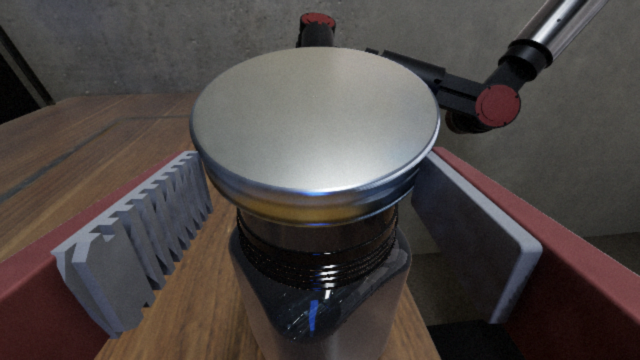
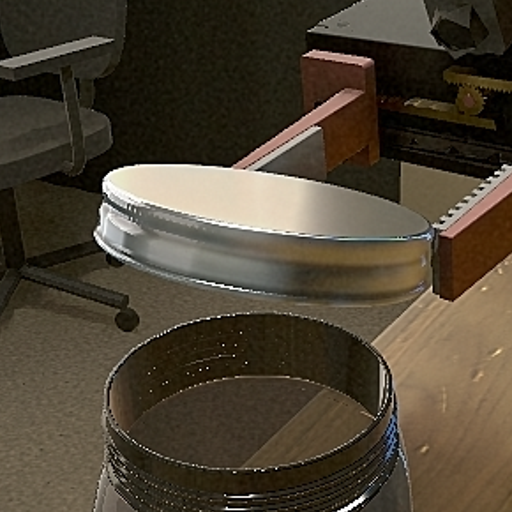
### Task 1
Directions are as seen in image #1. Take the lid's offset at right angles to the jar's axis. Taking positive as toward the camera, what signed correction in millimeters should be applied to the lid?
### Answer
-7.5 mm
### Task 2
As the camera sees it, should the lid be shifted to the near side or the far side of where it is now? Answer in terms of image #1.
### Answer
the far side
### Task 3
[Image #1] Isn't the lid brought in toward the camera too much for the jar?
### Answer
Yes
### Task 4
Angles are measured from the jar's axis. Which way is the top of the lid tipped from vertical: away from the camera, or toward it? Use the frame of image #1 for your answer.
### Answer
toward
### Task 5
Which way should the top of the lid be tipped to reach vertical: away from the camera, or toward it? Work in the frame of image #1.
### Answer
away
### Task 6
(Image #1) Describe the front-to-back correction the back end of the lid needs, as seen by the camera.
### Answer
Leaning away from the camera
